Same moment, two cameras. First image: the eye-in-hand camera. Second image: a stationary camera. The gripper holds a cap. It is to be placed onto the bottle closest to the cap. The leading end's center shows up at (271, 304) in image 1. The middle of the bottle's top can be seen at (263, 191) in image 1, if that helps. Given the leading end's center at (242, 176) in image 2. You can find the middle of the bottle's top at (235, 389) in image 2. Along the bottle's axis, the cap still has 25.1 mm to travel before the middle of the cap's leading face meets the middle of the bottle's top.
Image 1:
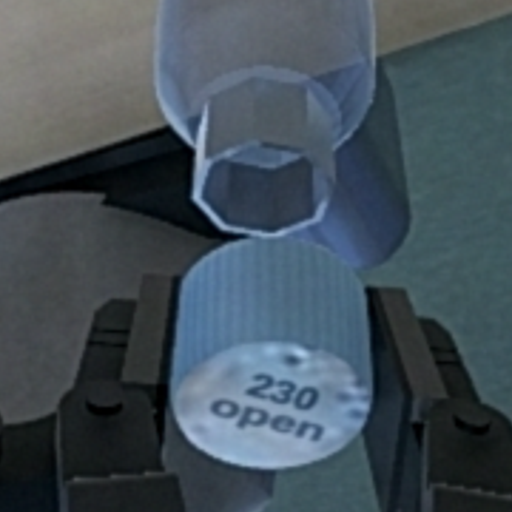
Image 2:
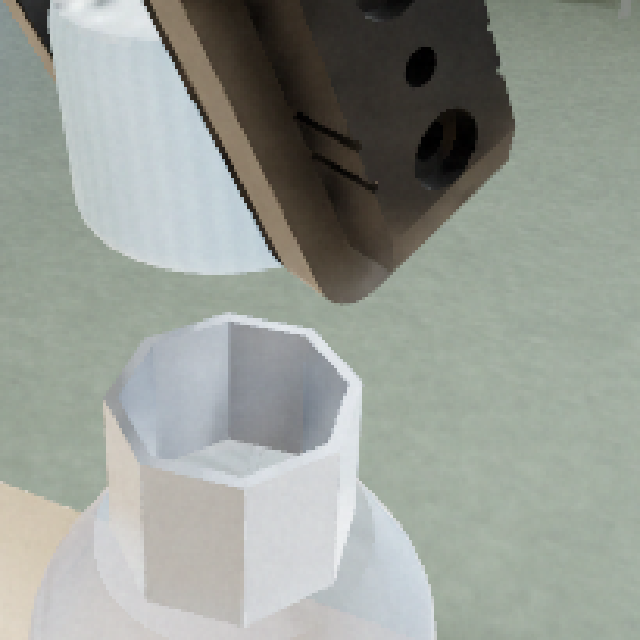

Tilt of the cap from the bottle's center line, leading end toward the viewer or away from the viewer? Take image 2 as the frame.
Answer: away
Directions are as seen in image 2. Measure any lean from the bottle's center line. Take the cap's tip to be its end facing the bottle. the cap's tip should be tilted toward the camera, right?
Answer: yes
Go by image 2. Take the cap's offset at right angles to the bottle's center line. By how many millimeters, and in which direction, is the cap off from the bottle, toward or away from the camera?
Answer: 3 mm away from the camera
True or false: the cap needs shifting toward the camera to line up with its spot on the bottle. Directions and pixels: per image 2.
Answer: True
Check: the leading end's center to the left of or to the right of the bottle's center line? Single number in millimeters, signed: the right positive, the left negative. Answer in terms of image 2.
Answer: 1
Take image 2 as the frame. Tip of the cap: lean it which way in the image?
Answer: Left
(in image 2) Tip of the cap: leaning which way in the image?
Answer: Right
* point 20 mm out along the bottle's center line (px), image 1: (262, 273)
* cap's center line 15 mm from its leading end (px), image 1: (271, 371)
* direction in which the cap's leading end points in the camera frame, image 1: [-0.02, -0.54, 0.84]
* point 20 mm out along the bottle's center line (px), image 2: (235, 232)
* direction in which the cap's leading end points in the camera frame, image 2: [0.07, 0.90, 0.43]
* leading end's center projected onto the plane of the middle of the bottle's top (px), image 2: (241, 374)
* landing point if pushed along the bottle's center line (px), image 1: (271, 199)
